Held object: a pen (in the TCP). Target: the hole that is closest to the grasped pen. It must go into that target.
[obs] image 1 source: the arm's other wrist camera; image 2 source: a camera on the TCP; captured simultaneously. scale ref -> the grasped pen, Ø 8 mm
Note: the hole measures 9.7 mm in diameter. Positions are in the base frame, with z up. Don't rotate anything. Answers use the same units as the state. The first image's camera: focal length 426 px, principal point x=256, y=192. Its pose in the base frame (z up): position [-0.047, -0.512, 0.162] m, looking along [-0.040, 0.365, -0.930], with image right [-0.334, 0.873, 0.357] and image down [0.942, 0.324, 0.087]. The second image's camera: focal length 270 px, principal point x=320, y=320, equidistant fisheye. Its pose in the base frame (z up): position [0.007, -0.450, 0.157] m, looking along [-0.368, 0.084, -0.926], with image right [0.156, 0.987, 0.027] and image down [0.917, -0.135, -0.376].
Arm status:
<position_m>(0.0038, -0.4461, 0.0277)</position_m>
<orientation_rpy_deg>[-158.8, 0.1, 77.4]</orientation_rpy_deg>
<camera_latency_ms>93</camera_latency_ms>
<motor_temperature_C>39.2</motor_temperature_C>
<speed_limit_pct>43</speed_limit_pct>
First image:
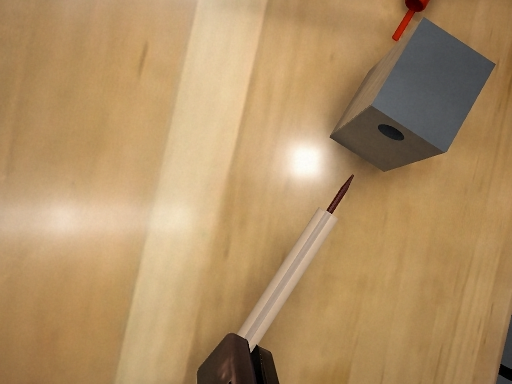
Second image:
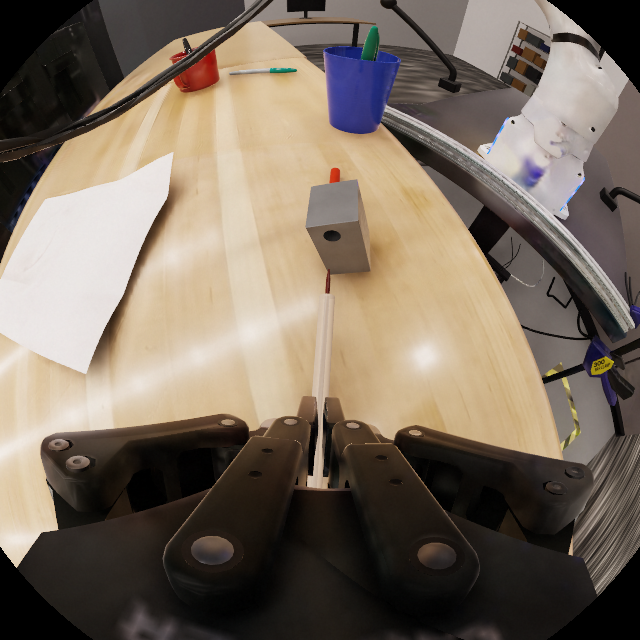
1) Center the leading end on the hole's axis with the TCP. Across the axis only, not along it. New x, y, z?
(0.0039, -0.4457, 0.0343)
